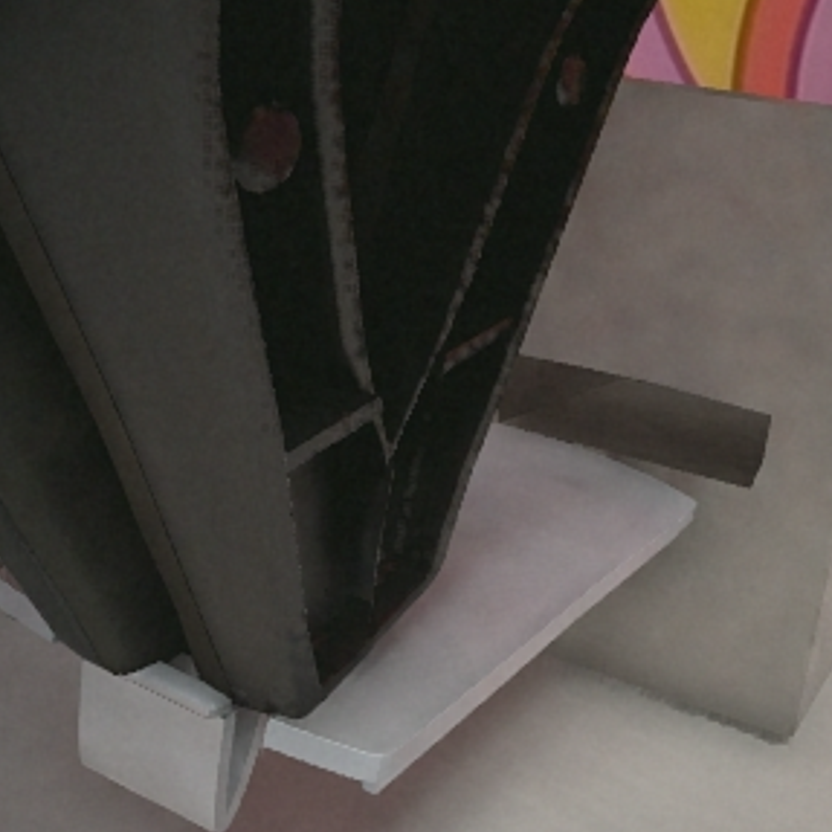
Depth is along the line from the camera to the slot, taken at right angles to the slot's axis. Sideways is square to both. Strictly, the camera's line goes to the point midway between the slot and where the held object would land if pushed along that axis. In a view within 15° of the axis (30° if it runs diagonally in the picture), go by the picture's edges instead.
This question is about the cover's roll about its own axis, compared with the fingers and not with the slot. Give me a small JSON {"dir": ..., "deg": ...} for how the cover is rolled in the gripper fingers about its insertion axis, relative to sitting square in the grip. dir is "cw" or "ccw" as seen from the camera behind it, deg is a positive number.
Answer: {"dir": "cw", "deg": 5}
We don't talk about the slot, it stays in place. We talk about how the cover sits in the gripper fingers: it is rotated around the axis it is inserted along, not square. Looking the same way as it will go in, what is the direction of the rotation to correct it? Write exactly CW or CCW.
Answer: CCW
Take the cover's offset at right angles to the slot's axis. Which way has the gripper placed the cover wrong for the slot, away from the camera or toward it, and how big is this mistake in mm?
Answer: Away from the camera, 5.0 mm.
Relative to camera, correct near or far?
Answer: Near
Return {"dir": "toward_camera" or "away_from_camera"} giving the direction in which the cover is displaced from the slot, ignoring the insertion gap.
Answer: {"dir": "away_from_camera"}
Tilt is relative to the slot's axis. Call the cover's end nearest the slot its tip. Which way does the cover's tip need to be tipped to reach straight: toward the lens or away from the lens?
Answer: Toward the lens, by 4°.
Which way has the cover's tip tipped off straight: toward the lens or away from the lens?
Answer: Away from the lens, by 4°.
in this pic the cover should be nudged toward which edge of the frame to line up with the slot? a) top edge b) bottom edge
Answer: a
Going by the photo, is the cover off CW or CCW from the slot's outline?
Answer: It's off 6° CW.
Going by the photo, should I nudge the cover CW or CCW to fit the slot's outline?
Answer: Nudge it 6° CCW.
